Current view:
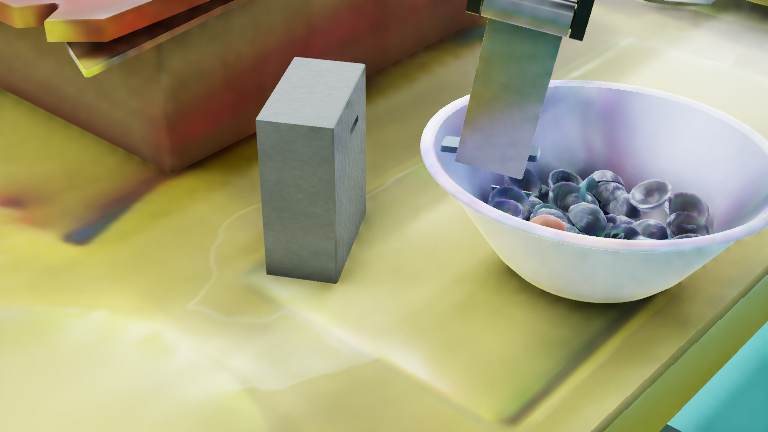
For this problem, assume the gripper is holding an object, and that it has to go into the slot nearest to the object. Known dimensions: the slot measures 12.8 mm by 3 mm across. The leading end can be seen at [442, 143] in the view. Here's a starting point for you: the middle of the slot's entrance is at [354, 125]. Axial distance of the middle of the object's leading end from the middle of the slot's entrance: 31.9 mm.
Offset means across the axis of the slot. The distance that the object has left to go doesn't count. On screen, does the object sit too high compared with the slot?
No
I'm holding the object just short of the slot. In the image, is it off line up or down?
down
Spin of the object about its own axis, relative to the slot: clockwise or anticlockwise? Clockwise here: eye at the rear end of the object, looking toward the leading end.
Clockwise
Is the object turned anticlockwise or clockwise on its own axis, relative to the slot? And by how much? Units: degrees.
Clockwise, 13°
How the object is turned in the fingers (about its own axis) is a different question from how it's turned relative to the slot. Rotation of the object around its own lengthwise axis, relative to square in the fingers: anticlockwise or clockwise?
Clockwise
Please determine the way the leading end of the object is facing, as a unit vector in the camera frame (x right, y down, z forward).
[-0.97, -0.12, 0.20]
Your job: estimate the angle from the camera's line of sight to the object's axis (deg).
81°
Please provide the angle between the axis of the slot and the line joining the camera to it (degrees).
78°
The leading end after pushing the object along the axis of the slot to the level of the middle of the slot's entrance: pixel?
[354, 133]
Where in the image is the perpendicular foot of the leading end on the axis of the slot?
[442, 135]
